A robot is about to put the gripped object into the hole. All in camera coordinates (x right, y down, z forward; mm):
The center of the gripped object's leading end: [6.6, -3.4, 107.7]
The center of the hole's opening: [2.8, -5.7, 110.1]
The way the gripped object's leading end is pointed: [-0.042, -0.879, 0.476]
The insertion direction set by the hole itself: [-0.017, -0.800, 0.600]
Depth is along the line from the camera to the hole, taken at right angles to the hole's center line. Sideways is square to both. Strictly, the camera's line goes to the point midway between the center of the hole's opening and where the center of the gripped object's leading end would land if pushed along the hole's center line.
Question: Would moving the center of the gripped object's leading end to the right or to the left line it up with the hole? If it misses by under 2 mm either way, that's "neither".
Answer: left
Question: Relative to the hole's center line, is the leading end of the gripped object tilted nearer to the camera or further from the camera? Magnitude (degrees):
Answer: 9° nearer
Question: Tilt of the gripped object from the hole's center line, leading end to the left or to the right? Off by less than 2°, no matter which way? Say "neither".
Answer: neither
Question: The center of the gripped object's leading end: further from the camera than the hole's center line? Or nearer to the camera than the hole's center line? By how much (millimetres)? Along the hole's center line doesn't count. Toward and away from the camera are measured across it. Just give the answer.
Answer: 0.3 mm nearer
